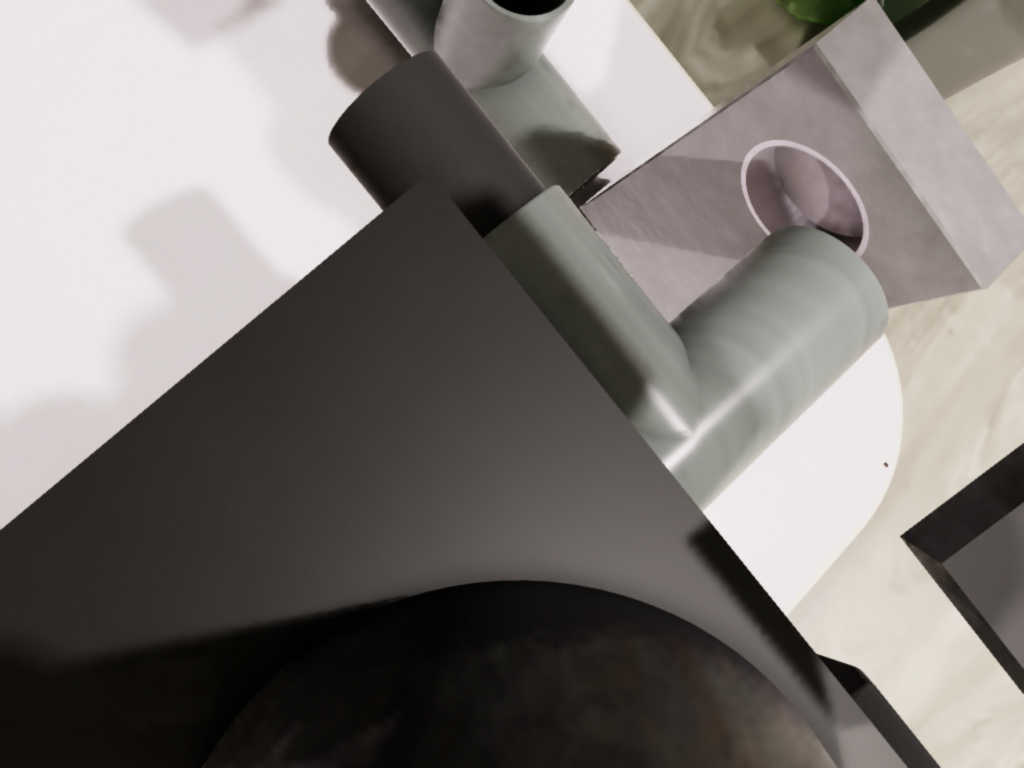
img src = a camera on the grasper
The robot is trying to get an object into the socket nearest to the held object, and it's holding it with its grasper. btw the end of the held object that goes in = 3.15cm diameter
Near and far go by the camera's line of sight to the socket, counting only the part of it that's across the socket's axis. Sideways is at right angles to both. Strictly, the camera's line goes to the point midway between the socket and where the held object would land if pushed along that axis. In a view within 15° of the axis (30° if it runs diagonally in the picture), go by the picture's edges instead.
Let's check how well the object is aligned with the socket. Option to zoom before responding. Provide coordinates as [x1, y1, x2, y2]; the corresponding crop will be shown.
[434, 60, 1024, 650]
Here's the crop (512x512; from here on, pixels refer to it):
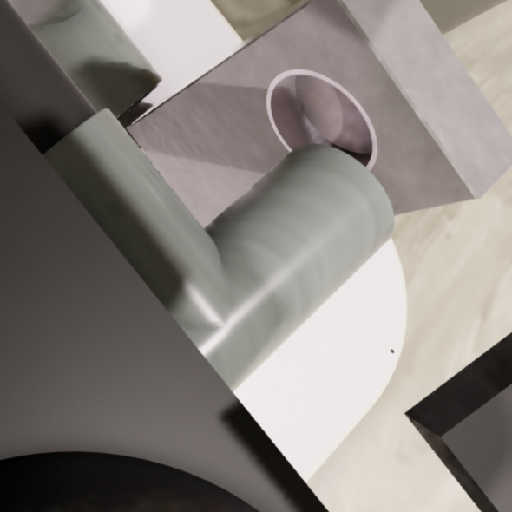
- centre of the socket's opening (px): (319, 126)
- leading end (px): (338, 195)
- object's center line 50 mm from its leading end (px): (197, 327)
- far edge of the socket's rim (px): (294, 152)
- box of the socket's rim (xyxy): [270, 74, 372, 175]
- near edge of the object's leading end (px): (370, 169)
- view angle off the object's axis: 56.2 degrees
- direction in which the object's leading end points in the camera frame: [0.73, -0.63, 0.26]

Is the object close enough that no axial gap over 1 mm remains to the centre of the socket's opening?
no
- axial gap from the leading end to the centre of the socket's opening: 19 mm
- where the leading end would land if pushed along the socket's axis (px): (386, 150)

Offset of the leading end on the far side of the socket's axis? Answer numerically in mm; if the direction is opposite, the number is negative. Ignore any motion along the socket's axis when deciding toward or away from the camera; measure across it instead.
-12

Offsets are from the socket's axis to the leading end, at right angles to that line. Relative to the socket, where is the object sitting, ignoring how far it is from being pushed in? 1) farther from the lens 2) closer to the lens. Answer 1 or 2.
2

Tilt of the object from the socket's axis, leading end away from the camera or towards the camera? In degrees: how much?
towards, 0.3 degrees

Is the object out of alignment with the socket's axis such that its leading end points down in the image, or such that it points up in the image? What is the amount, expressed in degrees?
down, 0.9 degrees
